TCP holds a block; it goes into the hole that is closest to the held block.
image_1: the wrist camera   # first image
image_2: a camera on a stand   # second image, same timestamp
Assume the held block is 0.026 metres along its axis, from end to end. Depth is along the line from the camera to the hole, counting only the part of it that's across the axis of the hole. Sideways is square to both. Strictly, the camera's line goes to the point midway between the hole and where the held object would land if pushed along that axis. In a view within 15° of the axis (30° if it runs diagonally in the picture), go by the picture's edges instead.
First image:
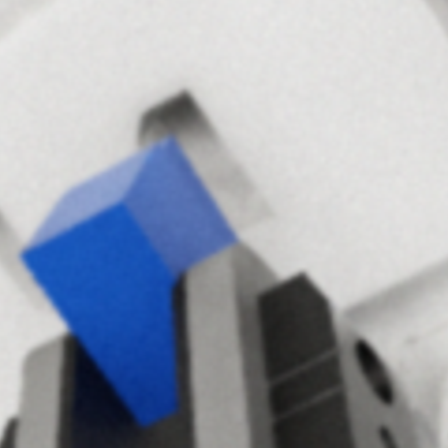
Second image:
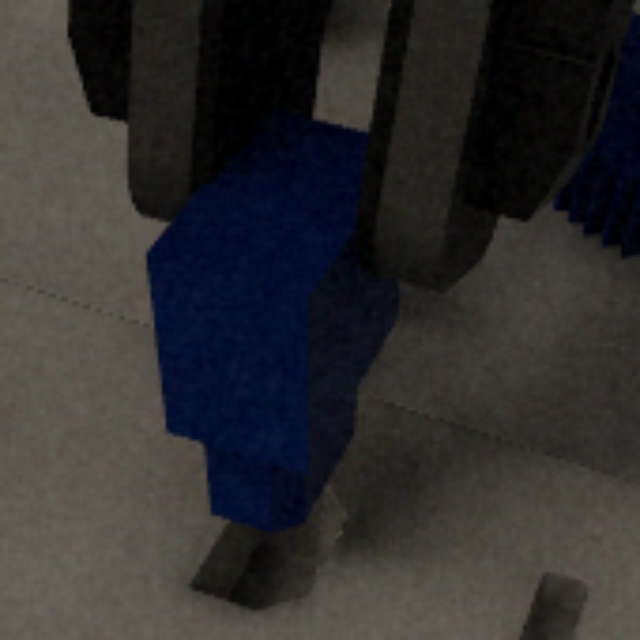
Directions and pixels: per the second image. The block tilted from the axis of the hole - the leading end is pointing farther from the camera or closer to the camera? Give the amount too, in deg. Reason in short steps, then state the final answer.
Leading end at [289, 464]
20 mm back along its center line: [286, 269]
If it were straight, that would be at [306, 266]
The difference has a component of 4.7 px closer to the camera
At about 7.6 px/mm, that's 4.7 / 7.6 = 0.6 mm
Its rear end leans asin(0.6 / 20) = 2° that way, so its leading end points farther from the camera
Answer: 2 deg farther

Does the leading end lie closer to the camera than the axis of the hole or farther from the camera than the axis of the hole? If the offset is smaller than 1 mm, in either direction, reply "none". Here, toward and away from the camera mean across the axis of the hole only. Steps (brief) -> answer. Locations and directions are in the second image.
The second image: leading end at [289, 464], hole at [277, 537]
The first image: leading end at [182, 212], hole at [196, 173]
Let g be the gap along the axis, d the offset away from the second image's camera, and s the offset to the right in the second image
s ≈ 0.5 mm
In the second image it looks 6.5 mm out along the axis: 0.71 g + 0.71 d = 6.5
In the first image it looks 0.3 mm across the axis (right is positive): 0.96 d - 0.27 s = 0.3
Solving: g = 8.7 mm, d = 0.5 mm
Answer: none

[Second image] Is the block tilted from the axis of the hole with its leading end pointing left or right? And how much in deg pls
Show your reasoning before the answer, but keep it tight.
Leading end at [289, 464]
20 mm back along its center line: [286, 269]
If it were straight, that would be at [306, 266]
The difference has a component of 20.2 px left
At about 13.14 px/mm, that's 20.2 / 13.14 = 1.5 mm
Its rear end leans asin(1.5 / 20) = 4° that way, so its leading end points right
Answer: 4 deg right

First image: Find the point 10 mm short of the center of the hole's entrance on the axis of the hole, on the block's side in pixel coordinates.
[179, 212]

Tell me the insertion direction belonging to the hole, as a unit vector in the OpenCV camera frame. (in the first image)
[0.17, -0.34, 0.92]

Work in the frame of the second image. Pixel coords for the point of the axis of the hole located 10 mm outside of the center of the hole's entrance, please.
[284, 456]

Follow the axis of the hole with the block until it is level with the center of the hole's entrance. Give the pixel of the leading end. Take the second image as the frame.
[282, 534]

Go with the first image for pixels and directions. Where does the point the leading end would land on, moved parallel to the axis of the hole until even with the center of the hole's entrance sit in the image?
[197, 178]

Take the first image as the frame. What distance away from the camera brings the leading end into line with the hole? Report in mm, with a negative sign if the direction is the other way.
-0.6

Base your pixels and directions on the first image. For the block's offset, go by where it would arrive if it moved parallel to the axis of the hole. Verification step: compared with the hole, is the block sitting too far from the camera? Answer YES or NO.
YES
